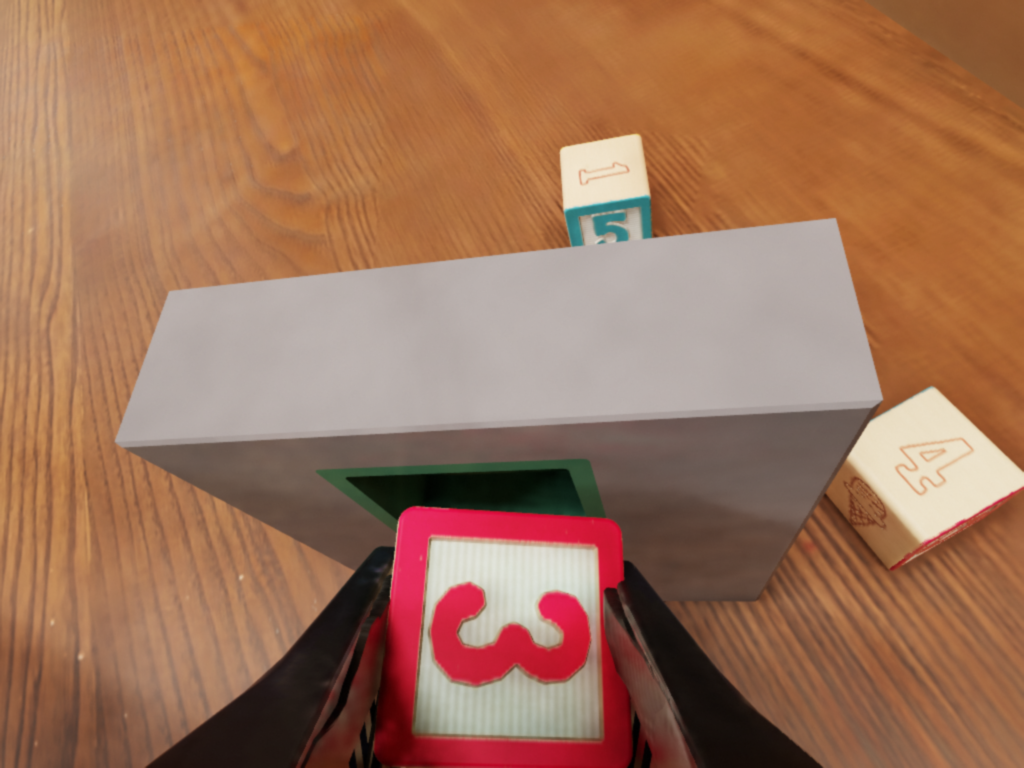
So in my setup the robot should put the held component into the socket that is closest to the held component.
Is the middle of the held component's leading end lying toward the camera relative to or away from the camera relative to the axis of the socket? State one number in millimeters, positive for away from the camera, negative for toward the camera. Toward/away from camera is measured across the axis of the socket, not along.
-11
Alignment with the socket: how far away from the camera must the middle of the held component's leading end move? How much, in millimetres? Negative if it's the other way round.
11
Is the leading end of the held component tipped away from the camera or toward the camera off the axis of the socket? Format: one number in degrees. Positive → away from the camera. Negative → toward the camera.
-1
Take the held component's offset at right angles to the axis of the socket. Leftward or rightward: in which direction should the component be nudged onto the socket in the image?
Leftward
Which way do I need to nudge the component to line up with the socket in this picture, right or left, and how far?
Left, 3 mm
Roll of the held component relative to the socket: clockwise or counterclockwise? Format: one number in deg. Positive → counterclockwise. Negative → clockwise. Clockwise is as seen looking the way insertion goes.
-19
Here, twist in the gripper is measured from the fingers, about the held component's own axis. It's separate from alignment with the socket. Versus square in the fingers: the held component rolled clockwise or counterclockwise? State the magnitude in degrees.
6° clockwise
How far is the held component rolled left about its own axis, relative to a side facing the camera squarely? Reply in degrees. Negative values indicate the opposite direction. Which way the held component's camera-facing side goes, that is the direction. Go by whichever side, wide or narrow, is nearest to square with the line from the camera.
-6
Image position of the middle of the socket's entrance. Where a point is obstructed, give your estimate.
(481, 509)
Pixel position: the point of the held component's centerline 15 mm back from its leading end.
(497, 644)
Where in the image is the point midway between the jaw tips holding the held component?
(503, 587)
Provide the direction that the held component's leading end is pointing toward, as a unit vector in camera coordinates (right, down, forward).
[0.03, -0.88, 0.47]
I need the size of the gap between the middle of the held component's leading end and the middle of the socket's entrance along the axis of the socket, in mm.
8
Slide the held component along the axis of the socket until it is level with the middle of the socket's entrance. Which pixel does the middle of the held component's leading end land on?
(503, 489)
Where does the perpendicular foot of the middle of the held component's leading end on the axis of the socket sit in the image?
(478, 555)
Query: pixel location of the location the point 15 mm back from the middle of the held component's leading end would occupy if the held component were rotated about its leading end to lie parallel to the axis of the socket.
(495, 644)
